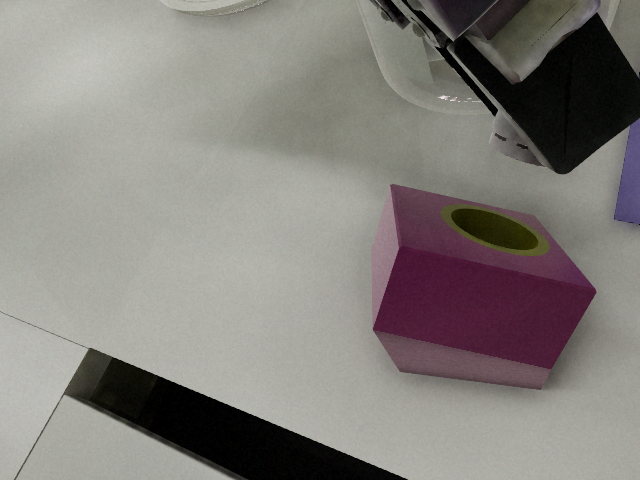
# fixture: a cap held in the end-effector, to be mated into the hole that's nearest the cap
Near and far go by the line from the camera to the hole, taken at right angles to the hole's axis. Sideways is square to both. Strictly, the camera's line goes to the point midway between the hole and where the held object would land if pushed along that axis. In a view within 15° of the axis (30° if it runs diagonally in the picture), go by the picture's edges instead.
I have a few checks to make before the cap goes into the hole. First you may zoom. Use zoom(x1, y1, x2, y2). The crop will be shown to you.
zoom(390, 70, 620, 300)
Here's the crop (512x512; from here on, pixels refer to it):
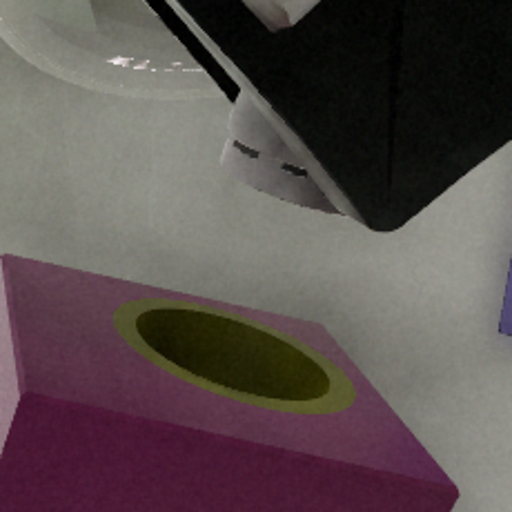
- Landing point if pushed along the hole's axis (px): [243, 346]
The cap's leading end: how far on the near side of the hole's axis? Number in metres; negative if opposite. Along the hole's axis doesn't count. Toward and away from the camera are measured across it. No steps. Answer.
-0.0032
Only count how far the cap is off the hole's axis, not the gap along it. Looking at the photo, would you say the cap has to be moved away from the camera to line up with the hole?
No
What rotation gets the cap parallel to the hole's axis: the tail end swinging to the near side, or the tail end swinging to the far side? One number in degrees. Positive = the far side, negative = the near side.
1
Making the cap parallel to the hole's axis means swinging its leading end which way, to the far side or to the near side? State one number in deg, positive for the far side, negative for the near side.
-1
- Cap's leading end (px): [311, 187]
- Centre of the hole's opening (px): [230, 351]
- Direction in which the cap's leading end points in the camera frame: [-0.18, 0.86, 0.48]
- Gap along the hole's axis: 0.0202 m
